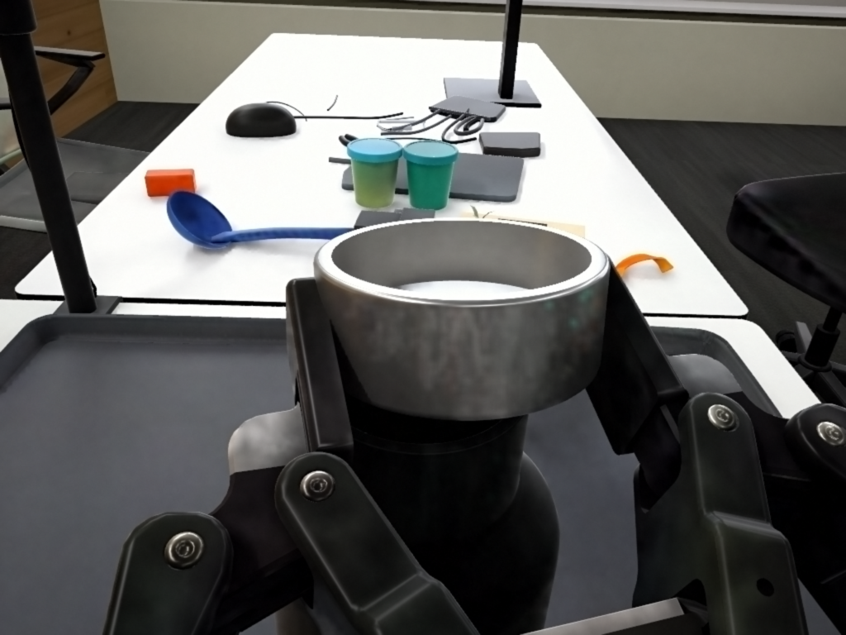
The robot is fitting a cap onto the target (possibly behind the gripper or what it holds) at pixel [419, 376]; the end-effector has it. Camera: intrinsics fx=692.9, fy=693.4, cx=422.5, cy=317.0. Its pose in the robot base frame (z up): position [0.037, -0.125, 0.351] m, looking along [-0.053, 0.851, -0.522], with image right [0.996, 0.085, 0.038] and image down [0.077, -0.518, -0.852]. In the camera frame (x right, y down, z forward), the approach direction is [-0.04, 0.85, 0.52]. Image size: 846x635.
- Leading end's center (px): (458, 354)
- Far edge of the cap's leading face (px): (459, 305)
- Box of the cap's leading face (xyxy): [321, 305, 599, 424]
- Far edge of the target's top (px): (425, 317)
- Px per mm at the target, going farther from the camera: 2.8
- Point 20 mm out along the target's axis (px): (423, 295)
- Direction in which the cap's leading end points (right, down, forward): [0.00, 0.93, 0.37]
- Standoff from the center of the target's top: 8.7 mm
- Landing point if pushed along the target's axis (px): (456, 388)
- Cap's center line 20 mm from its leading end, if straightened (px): (465, 267)
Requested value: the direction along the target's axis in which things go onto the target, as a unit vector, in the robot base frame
[0.00, 0.00, -1.00]
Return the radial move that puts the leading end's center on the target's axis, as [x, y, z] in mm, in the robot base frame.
[-8.1, 3.2, 0.0]
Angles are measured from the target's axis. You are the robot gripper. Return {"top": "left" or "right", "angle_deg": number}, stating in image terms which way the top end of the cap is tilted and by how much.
{"top": "left", "angle_deg": 3}
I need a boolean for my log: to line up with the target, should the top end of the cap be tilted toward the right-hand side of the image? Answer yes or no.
yes
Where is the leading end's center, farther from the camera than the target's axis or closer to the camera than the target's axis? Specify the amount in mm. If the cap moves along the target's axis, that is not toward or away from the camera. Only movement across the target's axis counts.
Closer, 3.4 mm
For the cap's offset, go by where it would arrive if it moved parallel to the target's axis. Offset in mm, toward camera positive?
3.4 mm
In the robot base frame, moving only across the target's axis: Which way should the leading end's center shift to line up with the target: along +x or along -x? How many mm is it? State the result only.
-x, 8.1 mm
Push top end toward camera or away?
toward
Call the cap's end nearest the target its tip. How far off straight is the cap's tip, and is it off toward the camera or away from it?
10°, toward the camera
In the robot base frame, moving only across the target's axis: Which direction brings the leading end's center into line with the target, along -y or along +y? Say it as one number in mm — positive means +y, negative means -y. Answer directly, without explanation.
3.2
